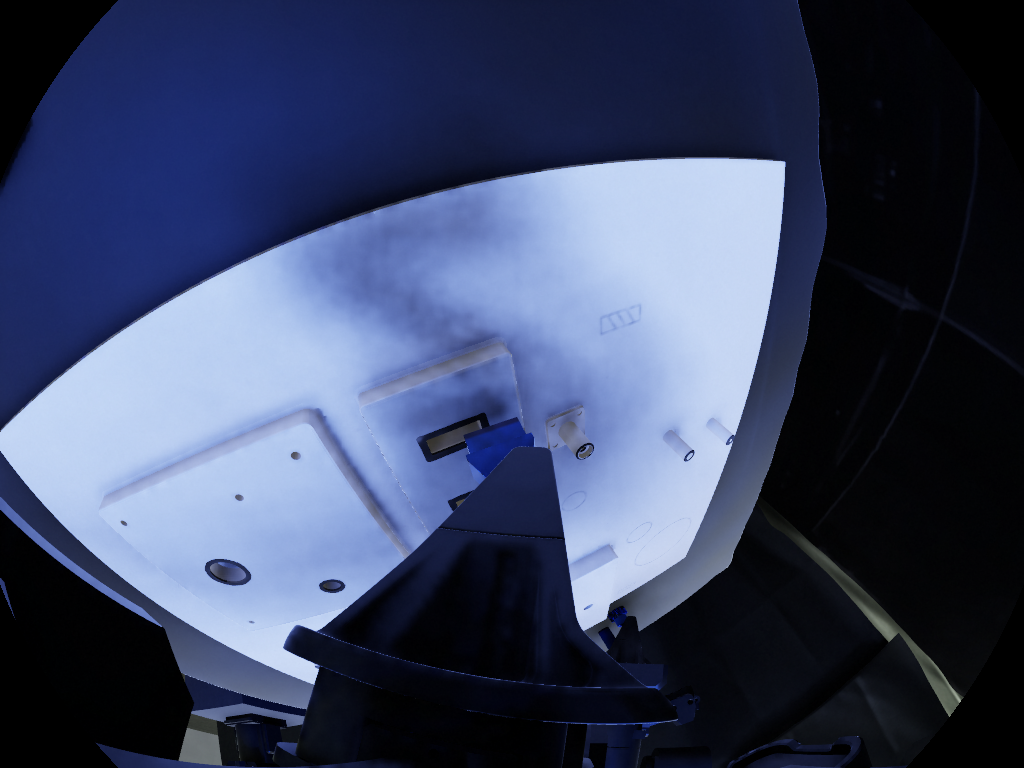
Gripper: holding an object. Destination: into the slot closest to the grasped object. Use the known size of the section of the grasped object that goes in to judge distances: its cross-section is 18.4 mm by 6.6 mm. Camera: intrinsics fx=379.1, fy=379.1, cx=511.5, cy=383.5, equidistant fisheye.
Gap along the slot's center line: 0.0057 m
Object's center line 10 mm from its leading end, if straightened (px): (503, 452)
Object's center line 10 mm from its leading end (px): (501, 454)
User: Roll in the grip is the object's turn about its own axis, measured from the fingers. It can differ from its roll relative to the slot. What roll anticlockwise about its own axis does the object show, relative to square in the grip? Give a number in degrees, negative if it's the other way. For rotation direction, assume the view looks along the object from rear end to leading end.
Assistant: 0
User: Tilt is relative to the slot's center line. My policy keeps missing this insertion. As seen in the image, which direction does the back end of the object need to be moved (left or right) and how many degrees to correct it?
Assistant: Right, 5 degrees
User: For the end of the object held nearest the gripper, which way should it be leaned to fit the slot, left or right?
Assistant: right
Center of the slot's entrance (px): (455, 437)
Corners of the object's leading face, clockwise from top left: (463, 435), (517, 416), (519, 430), (467, 447)
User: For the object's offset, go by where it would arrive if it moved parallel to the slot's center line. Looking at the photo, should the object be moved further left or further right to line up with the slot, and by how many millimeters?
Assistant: Further left, 11.6 mm
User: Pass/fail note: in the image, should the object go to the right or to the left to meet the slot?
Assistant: To the left
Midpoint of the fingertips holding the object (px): (530, 460)
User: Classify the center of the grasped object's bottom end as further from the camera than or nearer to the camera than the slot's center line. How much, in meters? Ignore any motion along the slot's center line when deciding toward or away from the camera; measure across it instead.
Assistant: Nearer, 0.0001 m
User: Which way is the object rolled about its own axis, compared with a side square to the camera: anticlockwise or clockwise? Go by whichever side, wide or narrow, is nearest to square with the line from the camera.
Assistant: Clockwise
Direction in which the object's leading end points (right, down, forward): [-0.33, -0.60, 0.73]
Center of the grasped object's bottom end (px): (491, 432)
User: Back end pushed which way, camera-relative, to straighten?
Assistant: Toward the camera.
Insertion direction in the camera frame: [-0.39, -0.51, 0.77]
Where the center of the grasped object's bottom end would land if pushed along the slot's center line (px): (486, 422)
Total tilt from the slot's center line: 6 degrees
